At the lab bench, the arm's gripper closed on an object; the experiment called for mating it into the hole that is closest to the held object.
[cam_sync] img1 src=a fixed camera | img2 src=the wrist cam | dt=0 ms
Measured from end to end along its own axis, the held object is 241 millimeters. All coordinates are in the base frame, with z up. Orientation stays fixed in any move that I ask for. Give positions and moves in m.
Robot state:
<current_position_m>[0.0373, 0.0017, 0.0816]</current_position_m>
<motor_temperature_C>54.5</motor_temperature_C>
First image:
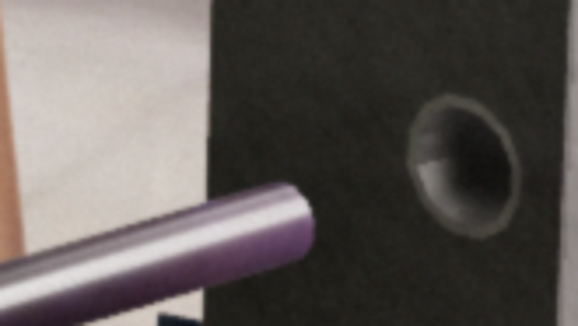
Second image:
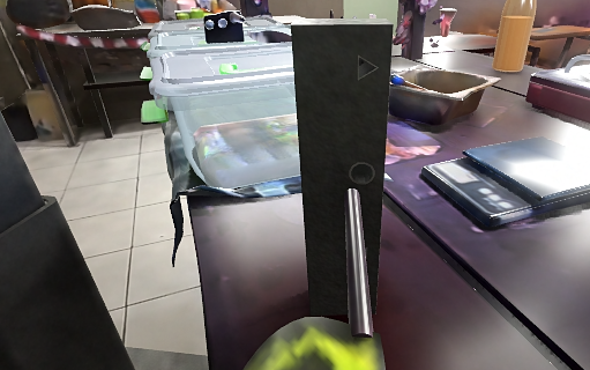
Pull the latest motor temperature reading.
54.5 C
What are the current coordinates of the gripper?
[0.0373, 0.0017, 0.0816]
